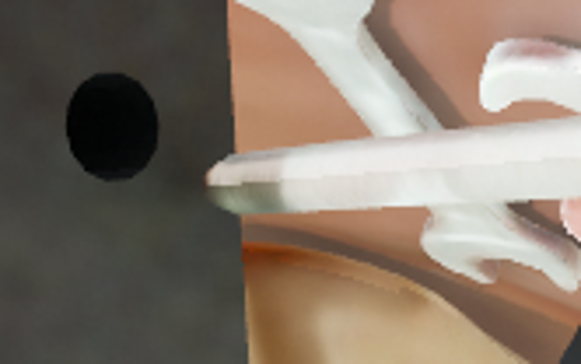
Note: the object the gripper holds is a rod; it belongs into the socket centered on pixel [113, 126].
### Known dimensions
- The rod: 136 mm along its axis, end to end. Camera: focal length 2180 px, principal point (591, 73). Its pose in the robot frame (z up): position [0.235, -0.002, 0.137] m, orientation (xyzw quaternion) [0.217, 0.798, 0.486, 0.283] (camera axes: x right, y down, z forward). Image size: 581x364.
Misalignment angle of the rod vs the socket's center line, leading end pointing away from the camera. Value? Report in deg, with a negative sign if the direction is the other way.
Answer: 13
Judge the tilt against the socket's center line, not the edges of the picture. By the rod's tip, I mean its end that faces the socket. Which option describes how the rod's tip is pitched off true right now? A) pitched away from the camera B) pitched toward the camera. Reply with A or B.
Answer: A
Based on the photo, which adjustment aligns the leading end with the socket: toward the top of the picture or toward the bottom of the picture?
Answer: up
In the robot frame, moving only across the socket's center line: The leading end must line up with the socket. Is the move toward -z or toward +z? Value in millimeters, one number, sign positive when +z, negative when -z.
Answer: 0
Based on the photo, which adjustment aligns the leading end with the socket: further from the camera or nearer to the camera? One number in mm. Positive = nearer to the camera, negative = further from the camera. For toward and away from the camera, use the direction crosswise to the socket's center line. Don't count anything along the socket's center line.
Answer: 8
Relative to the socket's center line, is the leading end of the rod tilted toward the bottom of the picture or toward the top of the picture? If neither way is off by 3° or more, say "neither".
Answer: neither
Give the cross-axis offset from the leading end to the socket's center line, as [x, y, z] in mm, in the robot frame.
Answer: [0.0, -9.6, -0.5]
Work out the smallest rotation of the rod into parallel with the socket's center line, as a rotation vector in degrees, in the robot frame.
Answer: [0, -5, -12]
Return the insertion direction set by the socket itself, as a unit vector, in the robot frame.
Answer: [1.00, 0.00, 0.00]
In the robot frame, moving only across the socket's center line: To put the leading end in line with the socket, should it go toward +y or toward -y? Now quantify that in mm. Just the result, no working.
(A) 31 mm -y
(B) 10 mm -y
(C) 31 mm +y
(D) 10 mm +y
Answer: B
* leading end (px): (218, 185)
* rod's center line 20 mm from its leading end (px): (350, 175)
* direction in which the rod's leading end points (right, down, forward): [-0.58, 0.08, 0.81]
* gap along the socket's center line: 1 mm
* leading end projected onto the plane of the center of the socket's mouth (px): (209, 186)
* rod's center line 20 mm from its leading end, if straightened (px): (404, 175)
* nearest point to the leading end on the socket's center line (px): (121, 125)
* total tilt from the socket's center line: 13°
